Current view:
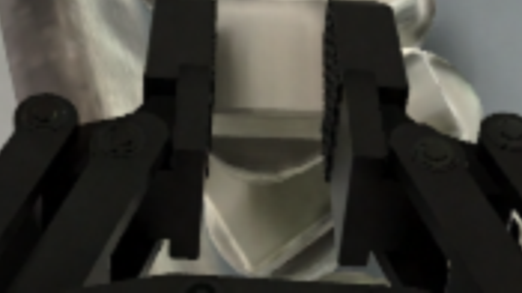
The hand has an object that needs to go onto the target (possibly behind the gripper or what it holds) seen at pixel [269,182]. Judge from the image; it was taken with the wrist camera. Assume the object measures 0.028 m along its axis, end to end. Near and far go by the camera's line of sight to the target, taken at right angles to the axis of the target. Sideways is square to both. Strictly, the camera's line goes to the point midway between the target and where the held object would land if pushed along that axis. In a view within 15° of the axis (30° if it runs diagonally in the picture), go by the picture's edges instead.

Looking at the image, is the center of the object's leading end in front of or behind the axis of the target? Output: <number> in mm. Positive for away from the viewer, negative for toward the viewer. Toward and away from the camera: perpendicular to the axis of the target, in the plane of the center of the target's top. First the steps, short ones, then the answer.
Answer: Leading end at (258,123), target at (269,182)
Gap along the axis ≈ 15.1 mm
Pushed straight on, it lands at (274,157)
Its miss has a component of 20.0 px away from the viewer
Scale that way ≈ 5.92 px/mm
Offset = 20.0 / 5.92 = 3.4 mm
Answer: 3.4
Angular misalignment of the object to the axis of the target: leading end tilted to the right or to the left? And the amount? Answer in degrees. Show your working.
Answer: Leading end at (258,123)
20 mm back along its center line: (265,74)
If it were straight, that would be at (234,72)
The difference has a component of 26.4 px to the right
At about 6.94 px/mm, that's 26.4 / 6.94 = 3.8 mm
Its rear end leans asin(3.8 / 20) = 11° that way, so its leading end points to the left
Answer: Left, 11 deg
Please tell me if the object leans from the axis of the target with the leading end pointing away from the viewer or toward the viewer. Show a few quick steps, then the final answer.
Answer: Leading end at (258,123)
20 mm back along its center line: (265,74)
If it were straight, that would be at (234,72)
The difference has a component of 15.2 px toward the viewer
At about 6.45 px/mm, that's 15.2 / 6.45 = 2.4 mm
Its rear end leans asin(2.4 / 20) = 7° that way, so its leading end points away from the viewer
Answer: Away
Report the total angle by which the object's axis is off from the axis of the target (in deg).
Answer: 13 deg
